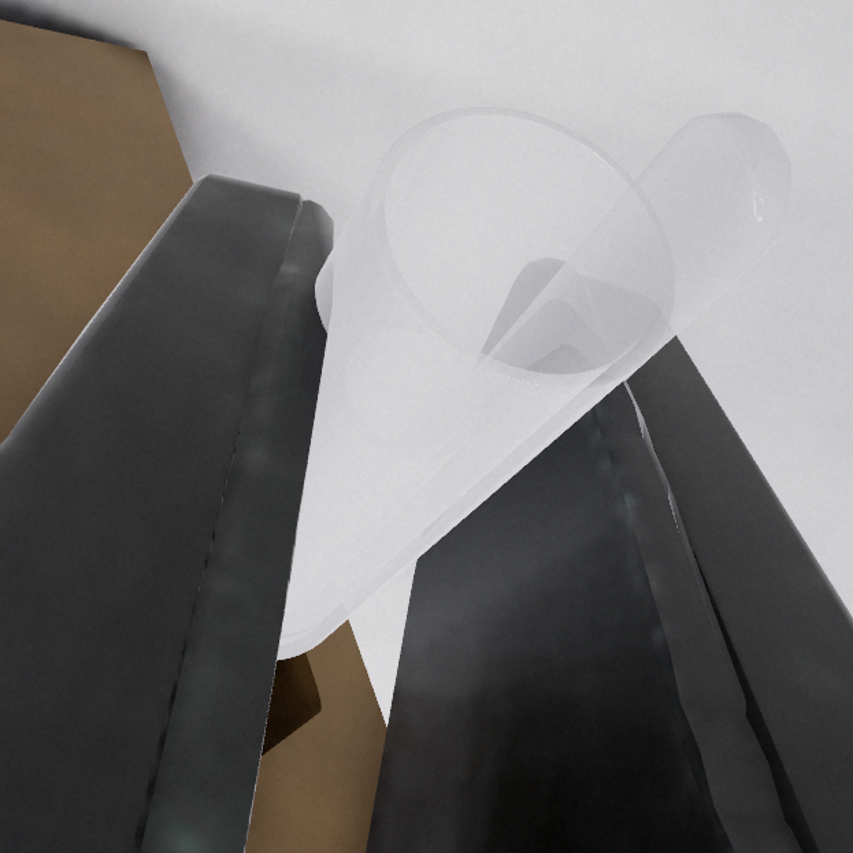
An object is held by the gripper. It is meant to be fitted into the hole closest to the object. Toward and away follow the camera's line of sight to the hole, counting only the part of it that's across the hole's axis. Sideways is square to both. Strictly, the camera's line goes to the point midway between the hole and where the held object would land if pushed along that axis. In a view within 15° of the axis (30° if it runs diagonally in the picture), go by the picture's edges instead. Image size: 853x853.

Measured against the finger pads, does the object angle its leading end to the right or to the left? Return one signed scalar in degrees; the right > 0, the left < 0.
-1

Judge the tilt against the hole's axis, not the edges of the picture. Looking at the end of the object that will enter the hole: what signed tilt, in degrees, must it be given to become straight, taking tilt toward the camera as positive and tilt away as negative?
20°

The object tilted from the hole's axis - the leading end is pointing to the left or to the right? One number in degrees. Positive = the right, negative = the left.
1
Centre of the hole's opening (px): (206, 678)
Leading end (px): (288, 562)
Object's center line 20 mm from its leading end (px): (390, 442)
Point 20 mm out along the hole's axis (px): (347, 539)
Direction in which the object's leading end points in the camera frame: [-0.26, 0.47, 0.85]
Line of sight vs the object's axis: 23°
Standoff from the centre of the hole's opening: 15.0 mm
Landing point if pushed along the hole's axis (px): (188, 664)
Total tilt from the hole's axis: 20°
